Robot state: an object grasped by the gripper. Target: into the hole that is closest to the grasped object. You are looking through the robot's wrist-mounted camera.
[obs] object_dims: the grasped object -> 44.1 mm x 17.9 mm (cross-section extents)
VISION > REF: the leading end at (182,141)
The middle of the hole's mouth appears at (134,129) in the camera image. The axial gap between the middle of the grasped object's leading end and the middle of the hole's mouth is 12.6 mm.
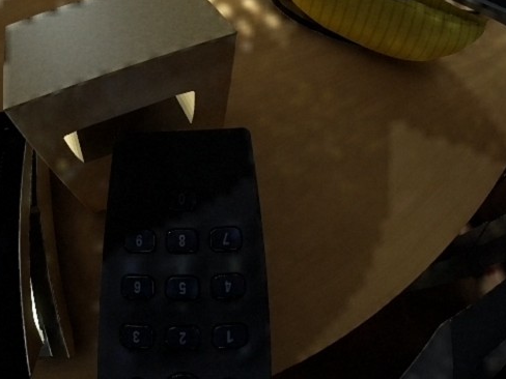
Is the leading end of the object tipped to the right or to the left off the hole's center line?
right
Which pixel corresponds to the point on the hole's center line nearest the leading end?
(145,157)
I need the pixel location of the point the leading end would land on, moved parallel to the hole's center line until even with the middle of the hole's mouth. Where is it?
(168,114)
